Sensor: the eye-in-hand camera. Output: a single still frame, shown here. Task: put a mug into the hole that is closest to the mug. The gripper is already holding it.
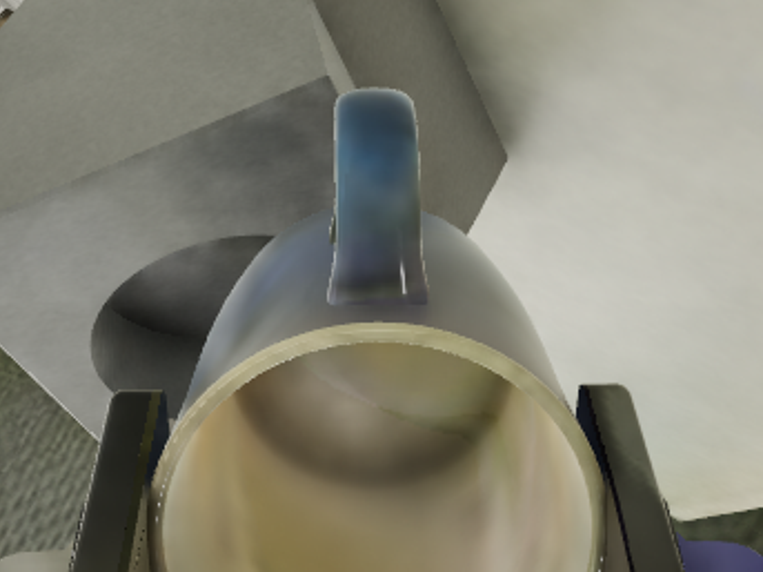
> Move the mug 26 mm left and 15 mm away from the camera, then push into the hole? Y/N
No. Tilt the mug's back end 7 deg right and 30 deg away from the camera, pivoting on its leading end. Then make that move, and push it straight in.

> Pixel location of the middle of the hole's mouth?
(238, 336)

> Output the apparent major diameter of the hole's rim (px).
292

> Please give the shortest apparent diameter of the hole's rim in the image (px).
182

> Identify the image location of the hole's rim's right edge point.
(379, 304)

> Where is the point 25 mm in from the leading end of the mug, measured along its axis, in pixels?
(373, 398)

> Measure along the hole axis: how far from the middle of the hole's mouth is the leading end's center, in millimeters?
19 mm

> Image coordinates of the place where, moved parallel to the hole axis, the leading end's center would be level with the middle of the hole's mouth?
(351, 261)

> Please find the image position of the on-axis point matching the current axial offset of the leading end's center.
(251, 413)

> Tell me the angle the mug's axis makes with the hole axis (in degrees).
30
